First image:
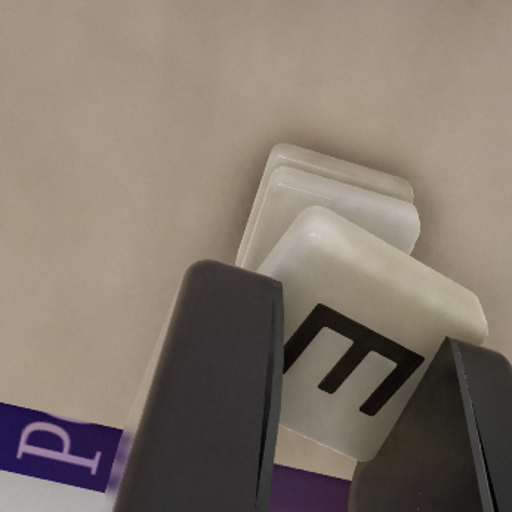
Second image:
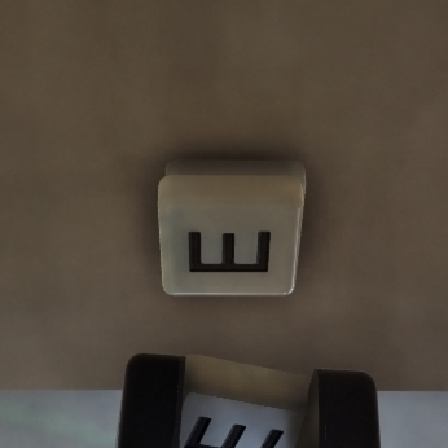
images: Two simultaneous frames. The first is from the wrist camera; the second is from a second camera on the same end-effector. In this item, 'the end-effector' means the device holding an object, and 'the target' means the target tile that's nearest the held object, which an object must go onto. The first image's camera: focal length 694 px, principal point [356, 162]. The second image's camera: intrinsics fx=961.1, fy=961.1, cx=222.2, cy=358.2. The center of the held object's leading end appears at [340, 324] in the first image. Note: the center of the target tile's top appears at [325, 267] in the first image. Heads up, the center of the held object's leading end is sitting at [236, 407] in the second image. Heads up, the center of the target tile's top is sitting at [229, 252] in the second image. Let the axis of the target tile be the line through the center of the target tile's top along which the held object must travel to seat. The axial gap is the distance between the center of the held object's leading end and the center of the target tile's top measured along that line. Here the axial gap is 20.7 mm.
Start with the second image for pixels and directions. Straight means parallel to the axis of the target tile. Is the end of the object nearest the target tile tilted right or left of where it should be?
right
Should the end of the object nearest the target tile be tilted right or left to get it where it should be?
left
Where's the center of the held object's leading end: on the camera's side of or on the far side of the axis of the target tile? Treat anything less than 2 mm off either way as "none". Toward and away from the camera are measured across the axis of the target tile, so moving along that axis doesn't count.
far side
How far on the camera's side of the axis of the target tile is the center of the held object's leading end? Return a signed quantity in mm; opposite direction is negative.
-8
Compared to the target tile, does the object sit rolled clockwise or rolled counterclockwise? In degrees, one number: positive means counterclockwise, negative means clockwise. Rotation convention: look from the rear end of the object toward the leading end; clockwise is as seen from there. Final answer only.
-15.7
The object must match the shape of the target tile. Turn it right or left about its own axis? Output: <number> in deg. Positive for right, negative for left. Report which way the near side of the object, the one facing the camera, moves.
-15.7
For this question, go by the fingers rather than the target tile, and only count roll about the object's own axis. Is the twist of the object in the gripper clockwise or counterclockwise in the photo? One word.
clockwise
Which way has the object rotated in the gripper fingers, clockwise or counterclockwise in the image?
Clockwise
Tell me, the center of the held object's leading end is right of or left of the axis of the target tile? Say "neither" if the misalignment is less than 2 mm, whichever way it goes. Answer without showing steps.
neither
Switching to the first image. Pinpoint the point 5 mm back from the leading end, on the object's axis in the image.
[342, 361]
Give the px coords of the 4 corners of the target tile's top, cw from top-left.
[271, 179], [426, 224], [372, 346], [228, 308]
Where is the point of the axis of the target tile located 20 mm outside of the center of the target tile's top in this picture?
[322, 383]
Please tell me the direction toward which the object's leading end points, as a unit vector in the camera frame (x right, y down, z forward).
[-0.06, -0.43, 0.90]
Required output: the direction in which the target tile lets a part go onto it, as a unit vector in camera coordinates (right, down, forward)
[-0.03, -0.43, 0.90]
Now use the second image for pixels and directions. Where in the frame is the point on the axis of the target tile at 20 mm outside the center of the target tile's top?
[231, 367]
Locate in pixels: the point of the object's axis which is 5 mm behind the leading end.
[236, 439]
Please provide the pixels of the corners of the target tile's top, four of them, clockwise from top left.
[156, 199], [305, 200], [295, 299], [162, 298]
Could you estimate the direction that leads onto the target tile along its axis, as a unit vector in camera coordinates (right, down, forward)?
[0.00, -0.79, 0.62]
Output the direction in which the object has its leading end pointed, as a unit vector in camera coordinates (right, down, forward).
[0.03, -0.79, 0.61]
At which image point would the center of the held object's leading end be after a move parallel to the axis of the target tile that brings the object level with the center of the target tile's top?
[234, 290]
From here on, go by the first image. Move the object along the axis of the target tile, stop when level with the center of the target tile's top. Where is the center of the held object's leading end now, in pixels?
[338, 213]
